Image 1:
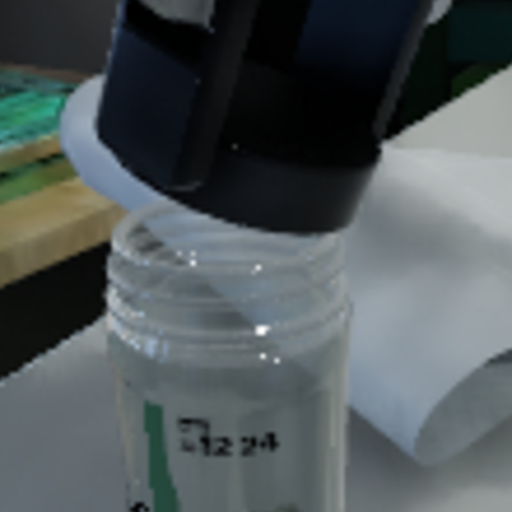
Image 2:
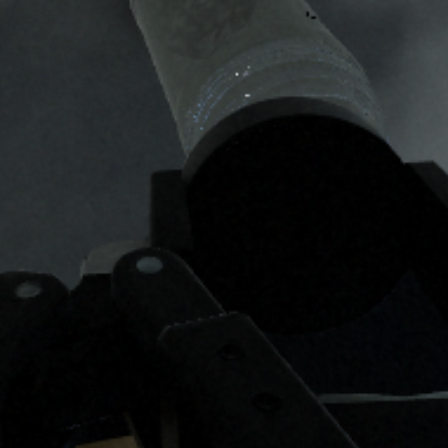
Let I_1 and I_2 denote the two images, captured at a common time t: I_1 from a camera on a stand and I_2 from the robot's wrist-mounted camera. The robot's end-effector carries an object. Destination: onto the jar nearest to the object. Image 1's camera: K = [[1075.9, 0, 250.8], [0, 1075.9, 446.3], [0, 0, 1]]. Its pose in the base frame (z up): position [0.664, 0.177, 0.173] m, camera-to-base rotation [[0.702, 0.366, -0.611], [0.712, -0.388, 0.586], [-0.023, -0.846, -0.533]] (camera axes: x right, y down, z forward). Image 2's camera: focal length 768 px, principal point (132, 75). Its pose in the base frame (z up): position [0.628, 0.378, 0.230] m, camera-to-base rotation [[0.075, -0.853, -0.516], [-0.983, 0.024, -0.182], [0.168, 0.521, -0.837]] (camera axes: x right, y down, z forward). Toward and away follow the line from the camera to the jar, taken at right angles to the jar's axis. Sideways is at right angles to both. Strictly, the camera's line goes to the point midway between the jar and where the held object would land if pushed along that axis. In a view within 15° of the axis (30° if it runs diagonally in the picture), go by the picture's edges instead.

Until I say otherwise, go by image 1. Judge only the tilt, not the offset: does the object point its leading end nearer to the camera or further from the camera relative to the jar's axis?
further
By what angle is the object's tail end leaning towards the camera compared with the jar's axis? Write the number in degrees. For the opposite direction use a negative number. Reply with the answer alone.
4.6
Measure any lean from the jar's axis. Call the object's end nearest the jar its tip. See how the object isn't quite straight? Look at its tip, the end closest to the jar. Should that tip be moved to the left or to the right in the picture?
Right
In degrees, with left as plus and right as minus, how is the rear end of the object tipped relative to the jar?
-18.7°
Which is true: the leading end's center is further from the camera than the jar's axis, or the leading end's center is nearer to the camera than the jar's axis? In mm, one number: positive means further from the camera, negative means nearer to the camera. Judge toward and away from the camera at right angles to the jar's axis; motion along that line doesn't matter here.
6.8
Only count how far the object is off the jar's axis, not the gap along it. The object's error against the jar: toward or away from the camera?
Away
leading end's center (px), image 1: (233, 168)
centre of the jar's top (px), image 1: (225, 226)
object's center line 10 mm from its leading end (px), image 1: (249, 118)
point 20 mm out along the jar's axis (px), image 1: (221, 118)
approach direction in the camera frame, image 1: [0.02, 0.85, 0.53]
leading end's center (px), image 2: (287, 204)
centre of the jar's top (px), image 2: (302, 165)
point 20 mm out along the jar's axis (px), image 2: (336, 225)
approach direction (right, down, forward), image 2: [-0.17, -0.52, 0.84]
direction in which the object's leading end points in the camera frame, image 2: [0.00, -0.26, 0.96]
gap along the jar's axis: 8.8 mm
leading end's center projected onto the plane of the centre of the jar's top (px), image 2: (274, 179)
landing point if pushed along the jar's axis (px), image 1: (235, 213)
